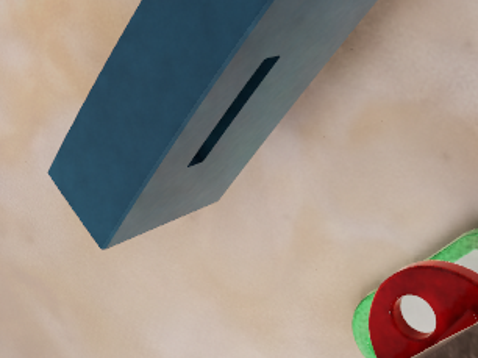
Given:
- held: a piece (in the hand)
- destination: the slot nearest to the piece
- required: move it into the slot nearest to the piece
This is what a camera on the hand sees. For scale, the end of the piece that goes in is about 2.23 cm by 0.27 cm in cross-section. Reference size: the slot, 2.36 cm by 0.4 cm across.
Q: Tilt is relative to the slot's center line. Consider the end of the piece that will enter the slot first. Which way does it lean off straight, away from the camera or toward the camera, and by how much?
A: Away from the camera, 4°
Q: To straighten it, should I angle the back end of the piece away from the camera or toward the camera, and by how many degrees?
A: Away from the camera, 4 degrees
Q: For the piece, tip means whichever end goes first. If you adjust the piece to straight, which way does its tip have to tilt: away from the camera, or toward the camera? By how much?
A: Toward the camera, 4 degrees
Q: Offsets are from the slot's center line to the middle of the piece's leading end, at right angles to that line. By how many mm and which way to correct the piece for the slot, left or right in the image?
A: 1.2 mm left
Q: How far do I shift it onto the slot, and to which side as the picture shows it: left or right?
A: 1.2 mm to the left
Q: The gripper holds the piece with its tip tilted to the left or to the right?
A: The tip is tilted to the left.
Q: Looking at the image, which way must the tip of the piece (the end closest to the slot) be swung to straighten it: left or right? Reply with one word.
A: right
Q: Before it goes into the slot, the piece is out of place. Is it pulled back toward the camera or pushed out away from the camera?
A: Pulled back
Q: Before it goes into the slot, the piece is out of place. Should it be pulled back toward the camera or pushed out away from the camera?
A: Pushed out
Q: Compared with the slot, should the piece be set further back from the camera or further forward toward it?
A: Further back
